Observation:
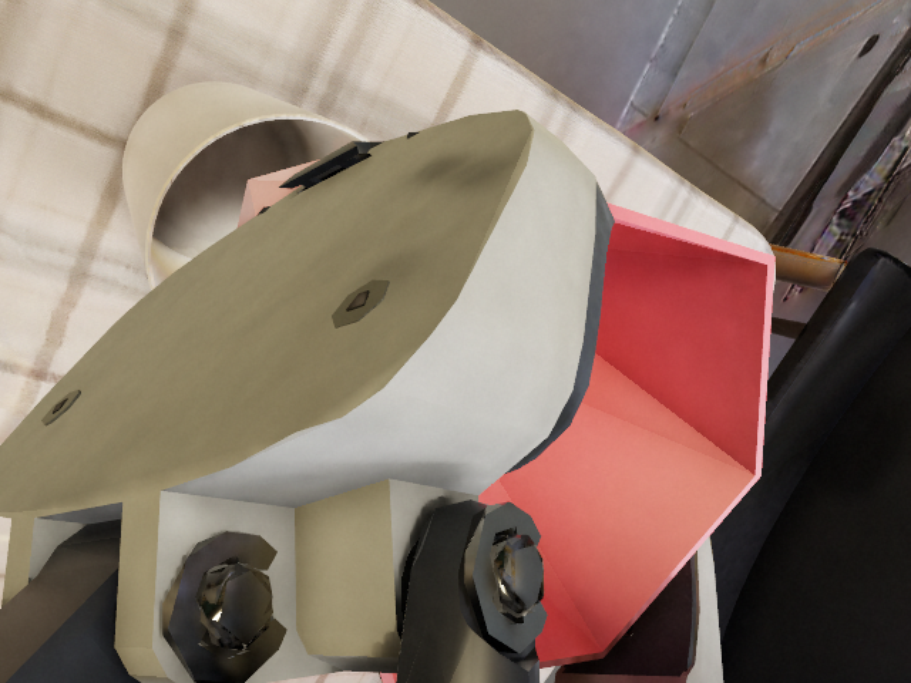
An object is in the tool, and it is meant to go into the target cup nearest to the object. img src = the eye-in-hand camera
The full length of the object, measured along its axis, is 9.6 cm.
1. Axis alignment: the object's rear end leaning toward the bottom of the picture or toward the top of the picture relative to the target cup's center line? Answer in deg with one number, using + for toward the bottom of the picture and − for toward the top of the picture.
-3
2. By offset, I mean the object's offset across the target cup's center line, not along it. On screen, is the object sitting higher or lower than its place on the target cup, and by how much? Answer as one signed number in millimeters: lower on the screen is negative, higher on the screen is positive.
+6 mm
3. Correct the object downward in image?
Yes
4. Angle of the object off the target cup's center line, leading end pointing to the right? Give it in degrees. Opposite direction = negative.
0
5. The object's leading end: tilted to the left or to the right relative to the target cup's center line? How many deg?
0 deg
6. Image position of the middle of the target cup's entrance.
x=293, y=255
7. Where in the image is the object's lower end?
x=335, y=261
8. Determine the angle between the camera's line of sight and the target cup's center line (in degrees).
25
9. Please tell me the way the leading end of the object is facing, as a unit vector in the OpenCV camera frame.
[-0.46, -0.36, 0.81]
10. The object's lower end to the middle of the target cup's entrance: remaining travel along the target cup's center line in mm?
26 mm
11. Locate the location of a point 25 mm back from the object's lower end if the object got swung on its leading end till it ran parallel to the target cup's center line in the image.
x=375, y=300
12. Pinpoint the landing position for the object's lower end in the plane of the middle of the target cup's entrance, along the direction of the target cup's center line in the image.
x=302, y=230
